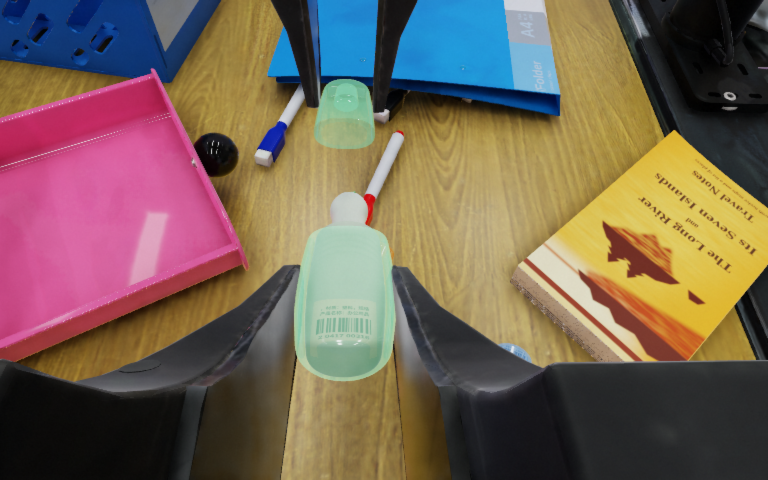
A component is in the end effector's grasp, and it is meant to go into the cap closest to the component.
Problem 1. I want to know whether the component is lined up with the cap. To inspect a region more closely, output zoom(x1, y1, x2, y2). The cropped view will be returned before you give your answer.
zoom(270, 80, 500, 310)
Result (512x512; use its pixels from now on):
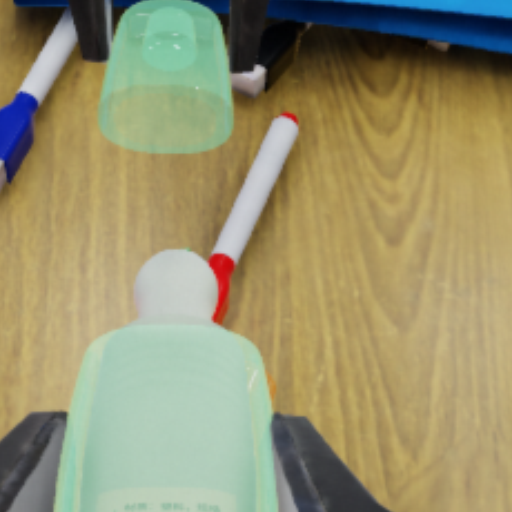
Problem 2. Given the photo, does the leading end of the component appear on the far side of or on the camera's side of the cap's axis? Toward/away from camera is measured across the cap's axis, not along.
far side
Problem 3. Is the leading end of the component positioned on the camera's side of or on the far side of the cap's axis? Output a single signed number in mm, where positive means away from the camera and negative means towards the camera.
3.0
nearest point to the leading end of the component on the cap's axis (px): [159, 235]
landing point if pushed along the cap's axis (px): [182, 135]
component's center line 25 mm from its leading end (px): [174, 334]
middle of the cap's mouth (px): [165, 120]
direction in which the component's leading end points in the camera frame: [-0.04, -0.57, 0.82]
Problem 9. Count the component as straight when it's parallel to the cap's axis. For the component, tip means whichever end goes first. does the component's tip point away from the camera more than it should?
yes
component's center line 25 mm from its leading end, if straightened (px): [174, 357]
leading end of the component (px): [178, 250]
